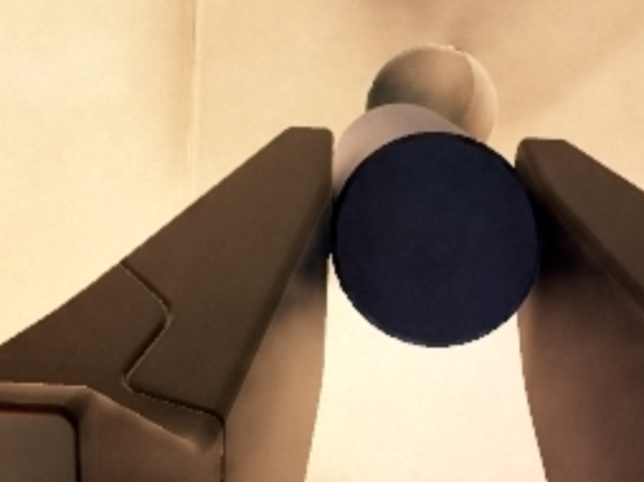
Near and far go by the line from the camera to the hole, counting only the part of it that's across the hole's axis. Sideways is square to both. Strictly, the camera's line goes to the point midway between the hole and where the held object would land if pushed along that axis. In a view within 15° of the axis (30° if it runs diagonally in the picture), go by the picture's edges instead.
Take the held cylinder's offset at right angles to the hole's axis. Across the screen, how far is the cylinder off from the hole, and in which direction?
7 mm to the left
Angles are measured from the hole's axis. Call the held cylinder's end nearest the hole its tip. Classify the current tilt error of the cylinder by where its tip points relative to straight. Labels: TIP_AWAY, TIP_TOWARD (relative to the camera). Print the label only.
TIP_AWAY
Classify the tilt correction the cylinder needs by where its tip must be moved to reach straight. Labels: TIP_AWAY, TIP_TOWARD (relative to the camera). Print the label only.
TIP_TOWARD
